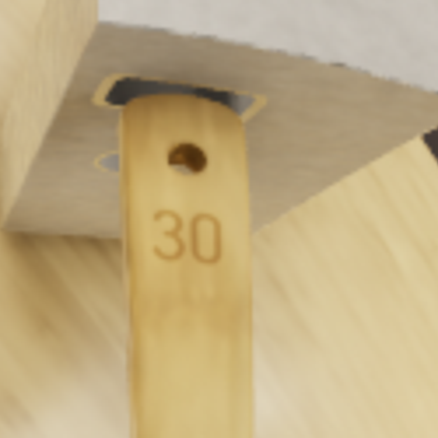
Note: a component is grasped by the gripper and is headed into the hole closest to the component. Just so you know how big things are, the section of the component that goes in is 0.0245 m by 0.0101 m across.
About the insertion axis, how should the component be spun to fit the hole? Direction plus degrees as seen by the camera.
CW 7°
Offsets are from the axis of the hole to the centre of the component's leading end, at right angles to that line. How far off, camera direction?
3.8 mm too close to the camera.
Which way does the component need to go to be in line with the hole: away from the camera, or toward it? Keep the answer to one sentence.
It needs to go away from the camera.
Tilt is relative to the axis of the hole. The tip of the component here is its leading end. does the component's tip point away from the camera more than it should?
yes
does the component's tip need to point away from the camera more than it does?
no
